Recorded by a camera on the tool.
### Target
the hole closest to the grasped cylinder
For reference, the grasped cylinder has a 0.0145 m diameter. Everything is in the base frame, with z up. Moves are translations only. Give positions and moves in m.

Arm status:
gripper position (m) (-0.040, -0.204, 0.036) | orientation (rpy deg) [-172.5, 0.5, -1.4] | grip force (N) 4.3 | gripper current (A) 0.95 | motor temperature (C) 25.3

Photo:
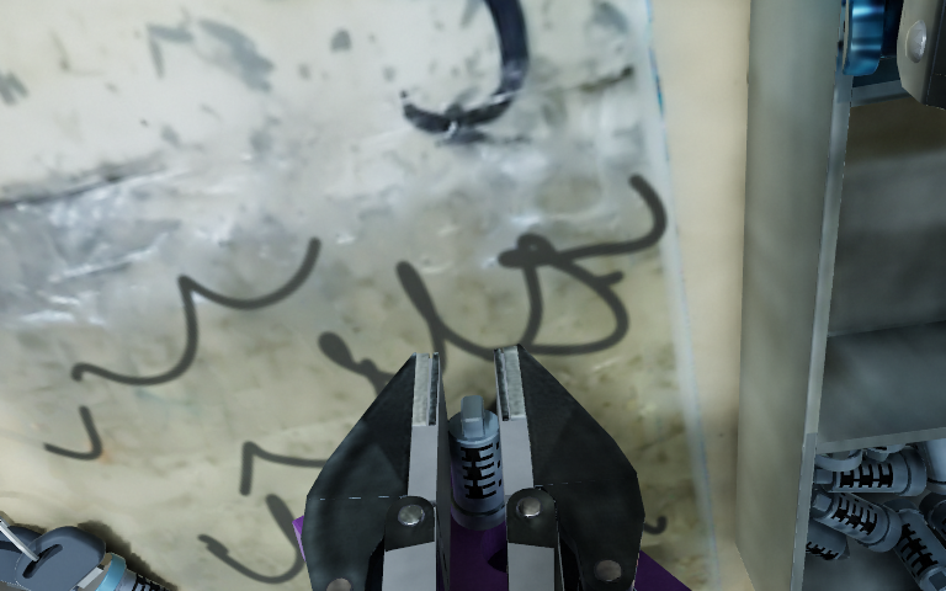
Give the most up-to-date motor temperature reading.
25.3 C

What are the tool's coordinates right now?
(-0.040, -0.204, 0.036)

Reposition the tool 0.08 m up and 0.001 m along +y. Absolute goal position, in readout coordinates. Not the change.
(-0.040, -0.203, 0.116)
